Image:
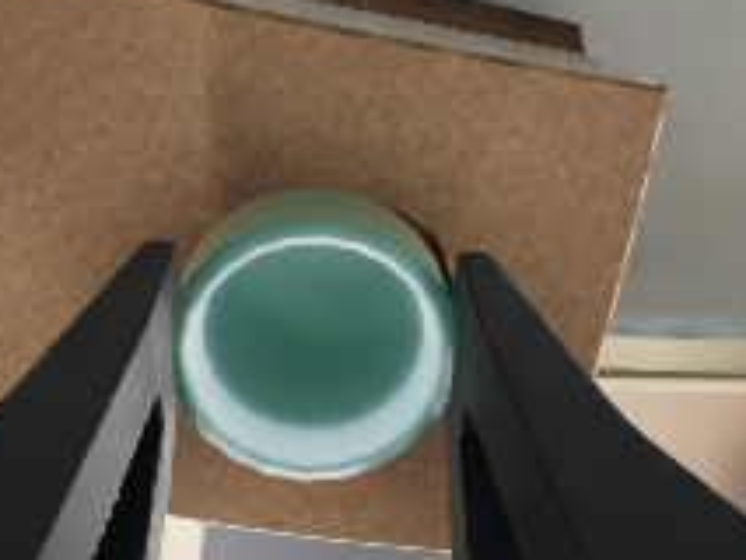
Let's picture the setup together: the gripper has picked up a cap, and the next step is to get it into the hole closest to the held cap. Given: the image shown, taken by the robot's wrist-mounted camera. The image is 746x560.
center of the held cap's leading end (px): [312, 314]
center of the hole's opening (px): [335, 322]
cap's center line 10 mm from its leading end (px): [313, 351]
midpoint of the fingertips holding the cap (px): [314, 293]
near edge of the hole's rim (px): [299, 203]
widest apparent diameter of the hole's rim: 265 px
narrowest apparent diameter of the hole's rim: 238 px
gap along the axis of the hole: 8.7 mm
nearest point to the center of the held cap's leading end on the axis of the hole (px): [344, 352]
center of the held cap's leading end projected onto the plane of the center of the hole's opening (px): [305, 287]
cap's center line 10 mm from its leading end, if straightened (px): [322, 351]
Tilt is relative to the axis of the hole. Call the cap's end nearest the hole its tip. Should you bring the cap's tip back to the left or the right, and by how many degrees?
The left, 5°
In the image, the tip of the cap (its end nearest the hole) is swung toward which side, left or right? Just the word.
right
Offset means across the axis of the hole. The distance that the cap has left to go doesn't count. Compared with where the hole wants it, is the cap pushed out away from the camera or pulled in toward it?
Pulled in
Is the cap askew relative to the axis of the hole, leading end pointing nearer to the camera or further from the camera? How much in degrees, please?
1° further
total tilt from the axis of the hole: 5°
